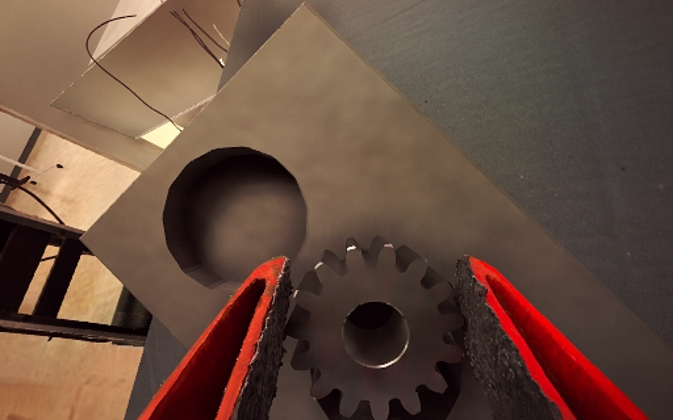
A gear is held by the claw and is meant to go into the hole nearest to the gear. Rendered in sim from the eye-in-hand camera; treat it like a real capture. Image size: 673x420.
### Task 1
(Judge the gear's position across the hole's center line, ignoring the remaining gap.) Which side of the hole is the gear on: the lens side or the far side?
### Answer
the lens side
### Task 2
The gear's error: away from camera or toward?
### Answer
Toward the camera.
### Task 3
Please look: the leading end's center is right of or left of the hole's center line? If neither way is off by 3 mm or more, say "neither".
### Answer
neither
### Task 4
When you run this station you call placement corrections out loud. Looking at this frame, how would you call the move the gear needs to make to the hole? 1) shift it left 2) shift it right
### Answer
2
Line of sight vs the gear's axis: 16 degrees
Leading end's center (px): x=368, y=304
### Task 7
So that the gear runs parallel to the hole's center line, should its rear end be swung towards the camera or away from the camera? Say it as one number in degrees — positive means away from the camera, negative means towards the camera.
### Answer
-1
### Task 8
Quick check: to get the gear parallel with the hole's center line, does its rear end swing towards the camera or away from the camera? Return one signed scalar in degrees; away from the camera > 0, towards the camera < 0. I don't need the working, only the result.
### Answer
-1
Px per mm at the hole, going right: 3.2
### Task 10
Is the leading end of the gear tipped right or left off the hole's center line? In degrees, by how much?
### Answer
Left, 2 degrees
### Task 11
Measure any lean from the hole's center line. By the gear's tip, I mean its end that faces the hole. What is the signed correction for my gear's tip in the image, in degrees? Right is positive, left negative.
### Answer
2°
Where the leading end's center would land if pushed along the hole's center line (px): x=368, y=301
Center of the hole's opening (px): x=385, y=370
